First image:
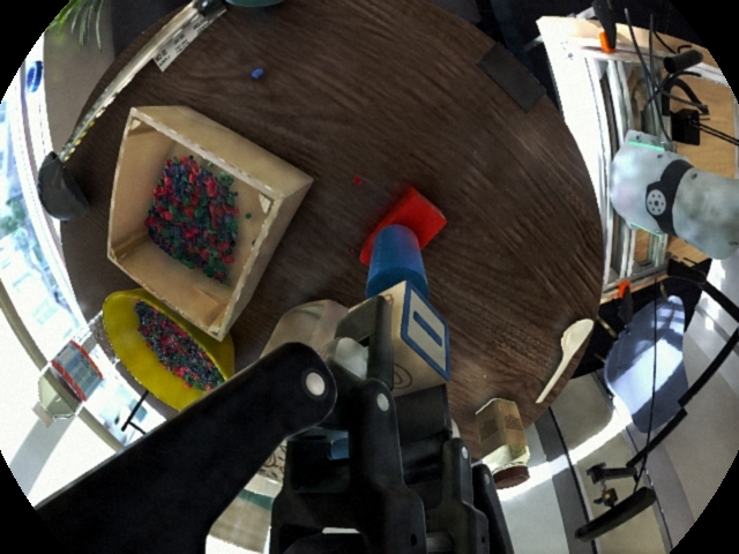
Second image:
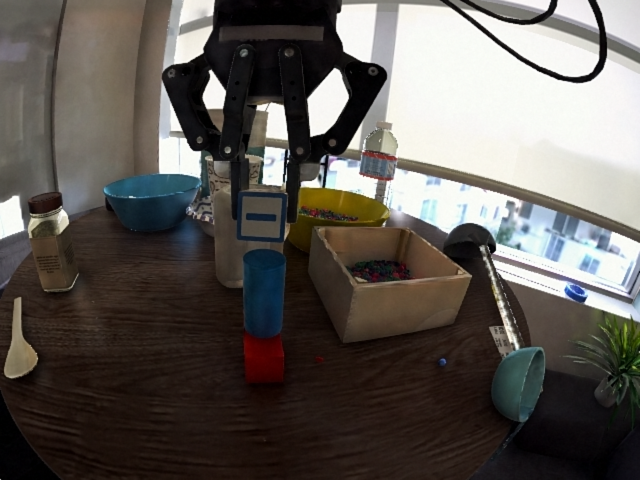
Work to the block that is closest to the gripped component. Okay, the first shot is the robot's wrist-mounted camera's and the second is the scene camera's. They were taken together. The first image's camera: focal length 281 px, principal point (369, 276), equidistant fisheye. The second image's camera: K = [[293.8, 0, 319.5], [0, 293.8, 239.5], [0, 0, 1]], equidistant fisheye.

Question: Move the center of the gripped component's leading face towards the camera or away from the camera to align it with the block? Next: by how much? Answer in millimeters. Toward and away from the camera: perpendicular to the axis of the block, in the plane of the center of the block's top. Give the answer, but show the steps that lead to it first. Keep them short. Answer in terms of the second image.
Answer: The second image: leading end at (264, 236), block at (264, 257)
The first image: leading end at (398, 316), block at (397, 295)
Let g be the gap along the axis, d the offset away from the second image's camera, and s the offset to the right in the second image
s ≈ -0.6 mm
In the second image it looks 13.8 mm out along the axis: 0.89 g + 0.45 d = 13.8
In the first image it looks 0.2 mm across the axis (right is positive): -0.71 d - 0.71 s = 0.2
Solving: g = 15.3 mm, d = 0.3 mm
Answer: towards, 0.3 mm

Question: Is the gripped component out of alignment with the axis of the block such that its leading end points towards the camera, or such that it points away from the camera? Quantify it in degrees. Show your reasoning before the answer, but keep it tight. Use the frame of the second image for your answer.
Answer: Leading end at (264, 236)
20 mm back along its center line: (265, 205)
If it were straight, that would be at (266, 206)
The difference has a component of 1.7 px away from the camera
At about 0.46 px/mm, that's 1.7 / 0.46 = 3.7 mm
Its rear end leans asin(3.7 / 20) = 11° that way, so its leading end points towards the camera
Answer: towards, 11 degrees
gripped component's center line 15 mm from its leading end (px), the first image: (394, 344)
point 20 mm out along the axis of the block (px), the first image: (397, 322)
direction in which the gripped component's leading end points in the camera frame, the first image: [0.17, -0.60, 0.78]
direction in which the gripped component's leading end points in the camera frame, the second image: [-0.06, 0.97, 0.22]
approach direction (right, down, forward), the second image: [-0.11, 0.92, 0.39]
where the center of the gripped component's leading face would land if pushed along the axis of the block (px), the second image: (263, 257)
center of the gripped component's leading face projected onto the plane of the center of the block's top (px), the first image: (397, 296)

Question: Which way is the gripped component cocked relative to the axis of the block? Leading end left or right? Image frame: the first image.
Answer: right

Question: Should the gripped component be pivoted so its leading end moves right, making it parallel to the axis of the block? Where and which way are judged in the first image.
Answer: no
